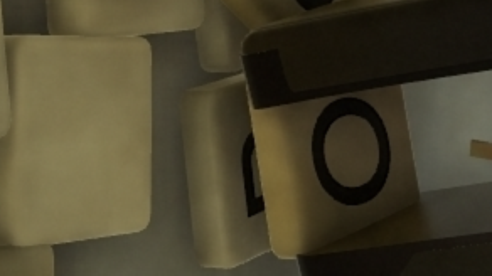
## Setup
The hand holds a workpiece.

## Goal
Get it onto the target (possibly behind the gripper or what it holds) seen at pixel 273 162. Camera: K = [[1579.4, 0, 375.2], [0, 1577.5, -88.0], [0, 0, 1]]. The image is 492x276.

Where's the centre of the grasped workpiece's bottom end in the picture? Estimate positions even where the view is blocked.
(321, 152)
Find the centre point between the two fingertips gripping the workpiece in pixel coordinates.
(321, 153)
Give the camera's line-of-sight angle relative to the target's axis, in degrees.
54 degrees
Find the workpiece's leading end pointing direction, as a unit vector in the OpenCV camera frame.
[-0.73, 0.19, 0.66]
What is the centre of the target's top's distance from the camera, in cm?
17.2 cm
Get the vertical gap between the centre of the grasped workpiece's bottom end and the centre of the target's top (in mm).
8.1 mm
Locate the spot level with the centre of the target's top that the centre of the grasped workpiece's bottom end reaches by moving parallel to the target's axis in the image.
(258, 150)
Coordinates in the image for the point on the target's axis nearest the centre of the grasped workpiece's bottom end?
(335, 164)
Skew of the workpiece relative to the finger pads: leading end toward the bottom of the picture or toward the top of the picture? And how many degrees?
0 degrees
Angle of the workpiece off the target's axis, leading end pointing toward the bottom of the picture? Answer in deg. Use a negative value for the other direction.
6
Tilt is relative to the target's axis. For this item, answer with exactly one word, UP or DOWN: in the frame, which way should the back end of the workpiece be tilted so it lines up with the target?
DOWN
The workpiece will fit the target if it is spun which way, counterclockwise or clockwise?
counterclockwise
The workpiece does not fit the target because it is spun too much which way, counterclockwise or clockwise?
clockwise
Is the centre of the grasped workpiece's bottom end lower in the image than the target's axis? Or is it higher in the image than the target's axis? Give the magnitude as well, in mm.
Higher, 1.2 mm
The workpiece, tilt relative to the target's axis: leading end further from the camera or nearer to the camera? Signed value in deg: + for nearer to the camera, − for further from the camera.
-11
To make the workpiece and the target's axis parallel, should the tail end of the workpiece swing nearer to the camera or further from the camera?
Further
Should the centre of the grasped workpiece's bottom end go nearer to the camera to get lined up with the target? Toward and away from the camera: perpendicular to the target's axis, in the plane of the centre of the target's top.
No
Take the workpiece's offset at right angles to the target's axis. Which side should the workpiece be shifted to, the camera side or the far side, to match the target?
The far side, 2.7 mm.
